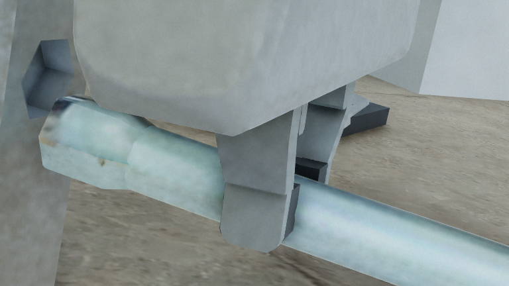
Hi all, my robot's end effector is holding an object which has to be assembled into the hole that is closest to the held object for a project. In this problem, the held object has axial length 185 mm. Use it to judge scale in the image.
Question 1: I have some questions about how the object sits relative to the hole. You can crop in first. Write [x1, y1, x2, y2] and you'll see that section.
[0, 0, 280, 280]
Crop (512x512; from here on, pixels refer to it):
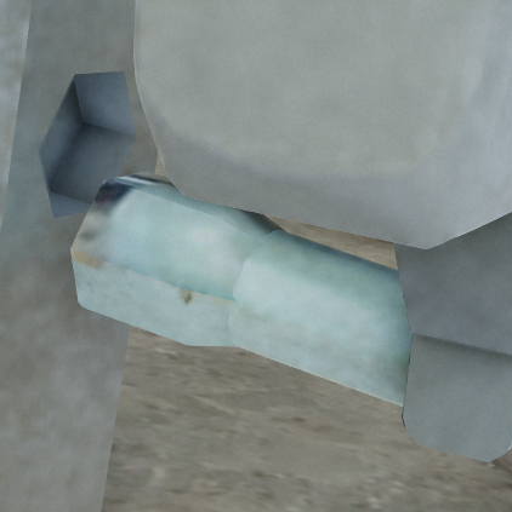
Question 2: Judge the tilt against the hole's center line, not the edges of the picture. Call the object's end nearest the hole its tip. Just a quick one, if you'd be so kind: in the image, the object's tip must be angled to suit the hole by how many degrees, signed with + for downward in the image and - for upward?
+2°
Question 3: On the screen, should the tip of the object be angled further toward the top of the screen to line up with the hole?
No
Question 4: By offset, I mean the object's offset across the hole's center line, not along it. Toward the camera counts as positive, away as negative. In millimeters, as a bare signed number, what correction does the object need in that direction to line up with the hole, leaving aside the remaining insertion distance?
-9
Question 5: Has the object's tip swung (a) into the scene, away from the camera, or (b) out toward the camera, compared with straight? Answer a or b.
b
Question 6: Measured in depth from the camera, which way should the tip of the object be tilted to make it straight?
Away from the camera
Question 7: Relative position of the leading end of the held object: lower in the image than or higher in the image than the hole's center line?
Lower
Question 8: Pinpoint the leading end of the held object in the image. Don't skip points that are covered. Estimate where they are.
(109, 236)
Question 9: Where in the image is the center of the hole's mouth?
(89, 143)
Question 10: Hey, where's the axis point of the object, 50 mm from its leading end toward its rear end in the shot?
(361, 325)
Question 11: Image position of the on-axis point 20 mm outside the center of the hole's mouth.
(180, 170)
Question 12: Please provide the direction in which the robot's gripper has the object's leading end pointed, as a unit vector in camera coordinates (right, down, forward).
[-0.91, -0.31, 0.27]
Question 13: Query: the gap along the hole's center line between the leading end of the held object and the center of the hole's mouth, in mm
16 mm
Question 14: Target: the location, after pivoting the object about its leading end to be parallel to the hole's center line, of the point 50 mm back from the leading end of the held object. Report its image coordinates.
(357, 315)
